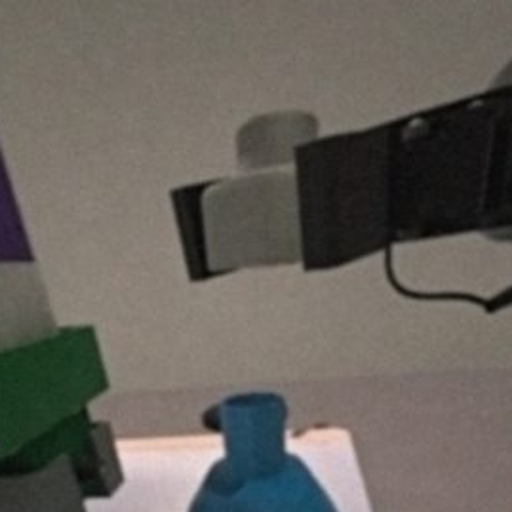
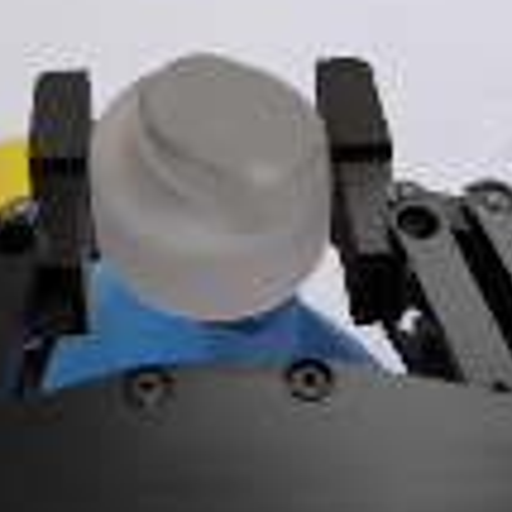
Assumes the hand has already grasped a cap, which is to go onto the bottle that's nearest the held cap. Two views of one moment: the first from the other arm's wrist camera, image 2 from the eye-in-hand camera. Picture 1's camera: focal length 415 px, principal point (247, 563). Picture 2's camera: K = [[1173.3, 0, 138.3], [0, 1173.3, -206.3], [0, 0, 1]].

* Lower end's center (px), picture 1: (279, 264)
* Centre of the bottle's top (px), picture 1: (251, 399)
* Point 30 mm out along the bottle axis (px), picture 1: (241, 266)
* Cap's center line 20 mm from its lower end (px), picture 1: (276, 147)
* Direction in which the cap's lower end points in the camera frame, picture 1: [0.08, 0.82, 0.57]
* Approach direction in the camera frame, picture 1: [0.08, 0.81, 0.58]
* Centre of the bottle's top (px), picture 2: (243, 289)
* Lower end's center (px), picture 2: (211, 213)
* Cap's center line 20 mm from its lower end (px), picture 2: (207, 116)
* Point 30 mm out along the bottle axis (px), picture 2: (241, 165)
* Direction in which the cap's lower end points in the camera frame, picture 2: [0.06, 0.84, 0.55]
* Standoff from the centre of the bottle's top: 30 mm
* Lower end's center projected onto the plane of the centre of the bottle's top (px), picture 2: (216, 336)
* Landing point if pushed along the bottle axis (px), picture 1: (283, 395)
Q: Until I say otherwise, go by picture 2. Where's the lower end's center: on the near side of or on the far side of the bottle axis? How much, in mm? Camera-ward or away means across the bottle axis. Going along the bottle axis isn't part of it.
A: Near side, 8 mm
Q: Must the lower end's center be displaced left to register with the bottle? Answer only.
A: No
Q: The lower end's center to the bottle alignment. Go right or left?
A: Right
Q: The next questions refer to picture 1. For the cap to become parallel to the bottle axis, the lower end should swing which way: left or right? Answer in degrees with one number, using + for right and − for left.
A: 0
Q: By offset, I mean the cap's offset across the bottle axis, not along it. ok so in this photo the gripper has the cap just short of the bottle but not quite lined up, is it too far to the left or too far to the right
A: too far to the right
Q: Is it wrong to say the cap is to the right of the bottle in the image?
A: No
